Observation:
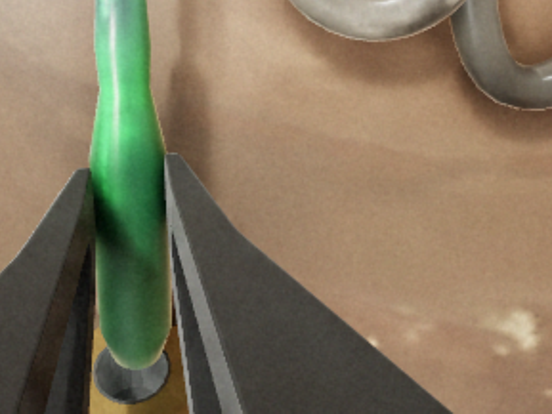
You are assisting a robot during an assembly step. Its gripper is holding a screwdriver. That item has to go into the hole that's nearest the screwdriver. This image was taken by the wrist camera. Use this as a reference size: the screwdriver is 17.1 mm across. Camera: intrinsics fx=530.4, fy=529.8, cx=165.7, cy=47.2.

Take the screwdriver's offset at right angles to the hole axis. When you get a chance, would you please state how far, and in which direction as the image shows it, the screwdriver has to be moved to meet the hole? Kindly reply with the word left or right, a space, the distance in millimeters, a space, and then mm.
left 1.5 mm
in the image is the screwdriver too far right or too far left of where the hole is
too far right
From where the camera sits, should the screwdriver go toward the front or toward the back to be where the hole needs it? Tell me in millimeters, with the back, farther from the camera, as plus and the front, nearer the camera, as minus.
+2.5 mm
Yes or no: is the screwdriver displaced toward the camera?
Yes
